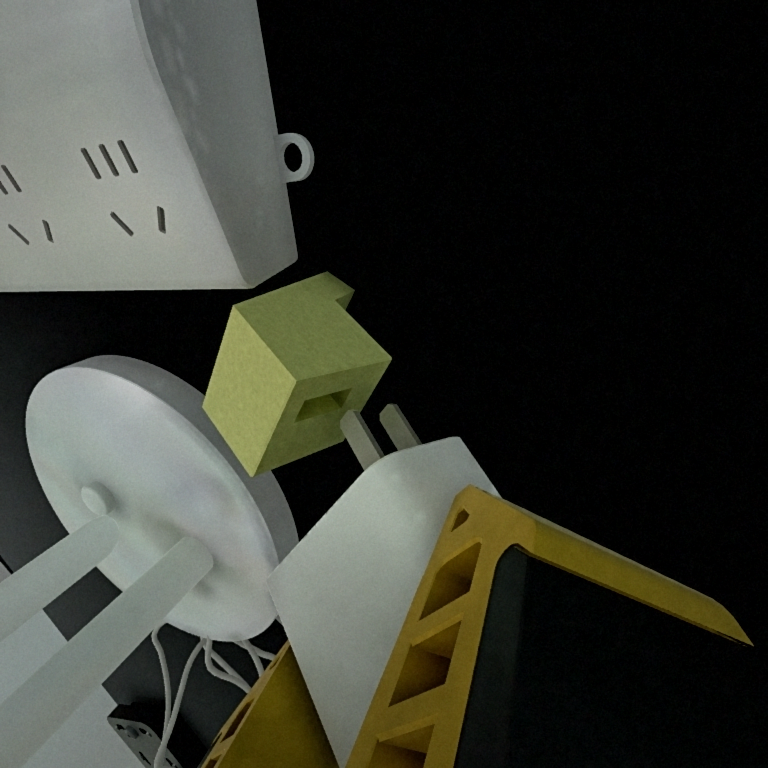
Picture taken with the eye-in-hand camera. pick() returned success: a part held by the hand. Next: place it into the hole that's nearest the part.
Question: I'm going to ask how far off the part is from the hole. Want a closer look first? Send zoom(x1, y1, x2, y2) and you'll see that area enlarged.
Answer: zoom(240, 340, 510, 610)
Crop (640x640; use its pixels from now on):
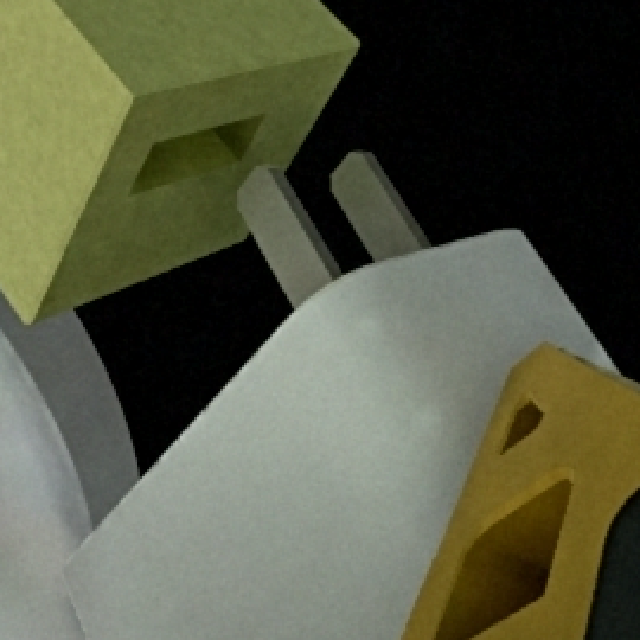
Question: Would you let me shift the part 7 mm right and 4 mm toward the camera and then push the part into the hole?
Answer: Not yet. That move goes the wrong way. Tilt the part's rear end 10 degrees right, pivoting on its leading end. Move the part 7 mm left and 4 mm toward the camera. Then guide it straight in.
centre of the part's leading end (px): (301, 169)
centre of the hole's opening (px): (199, 153)
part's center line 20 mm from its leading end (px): (403, 340)
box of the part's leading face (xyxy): [232, 143, 366, 198]
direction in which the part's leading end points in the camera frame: [-0.49, -0.76, 0.42]
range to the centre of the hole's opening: 10.4 cm
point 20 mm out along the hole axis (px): (327, 303)
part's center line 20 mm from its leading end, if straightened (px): (434, 318)
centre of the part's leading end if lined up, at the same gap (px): (241, 202)
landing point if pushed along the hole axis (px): (259, 123)
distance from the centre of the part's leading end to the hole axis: 8 mm
